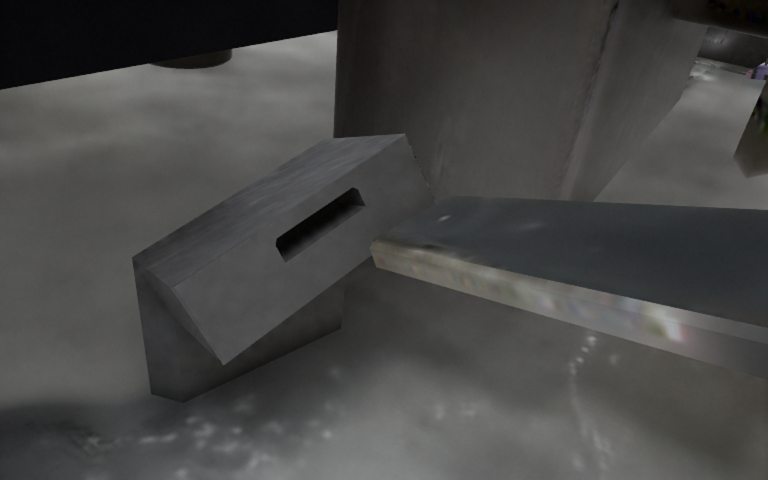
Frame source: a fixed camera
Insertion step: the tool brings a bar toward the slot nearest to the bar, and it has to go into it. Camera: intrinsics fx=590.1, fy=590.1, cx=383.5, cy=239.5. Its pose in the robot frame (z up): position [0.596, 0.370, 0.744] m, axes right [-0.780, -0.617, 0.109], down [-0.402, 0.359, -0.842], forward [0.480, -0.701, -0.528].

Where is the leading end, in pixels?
(411, 228)
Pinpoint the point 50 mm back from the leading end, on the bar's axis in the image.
(633, 259)
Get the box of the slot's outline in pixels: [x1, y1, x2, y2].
[276, 189, 365, 260]
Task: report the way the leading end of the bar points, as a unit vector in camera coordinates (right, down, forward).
[-0.54, -0.10, 0.84]
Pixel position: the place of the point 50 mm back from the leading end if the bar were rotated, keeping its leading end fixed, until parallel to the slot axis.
(630, 265)
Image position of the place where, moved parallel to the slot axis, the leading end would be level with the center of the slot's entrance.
(344, 217)
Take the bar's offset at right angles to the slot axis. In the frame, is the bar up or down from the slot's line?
It's up from the line in the frame.
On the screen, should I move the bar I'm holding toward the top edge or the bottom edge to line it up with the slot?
bottom
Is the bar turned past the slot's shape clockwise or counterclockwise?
clockwise
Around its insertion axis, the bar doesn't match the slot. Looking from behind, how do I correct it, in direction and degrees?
Counter-clockwise by 7°
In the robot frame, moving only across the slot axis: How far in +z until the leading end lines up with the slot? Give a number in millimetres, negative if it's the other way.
-0.2
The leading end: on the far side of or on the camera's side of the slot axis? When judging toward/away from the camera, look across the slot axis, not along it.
Far side
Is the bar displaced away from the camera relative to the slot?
Yes
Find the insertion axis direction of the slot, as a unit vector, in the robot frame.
[0.86, -0.30, -0.41]
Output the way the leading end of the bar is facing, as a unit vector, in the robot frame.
[0.86, -0.29, -0.42]
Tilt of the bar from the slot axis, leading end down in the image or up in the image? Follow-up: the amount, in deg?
Down, 1°
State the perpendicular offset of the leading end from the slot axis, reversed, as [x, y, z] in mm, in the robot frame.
[1.9, 5.8, -0.2]
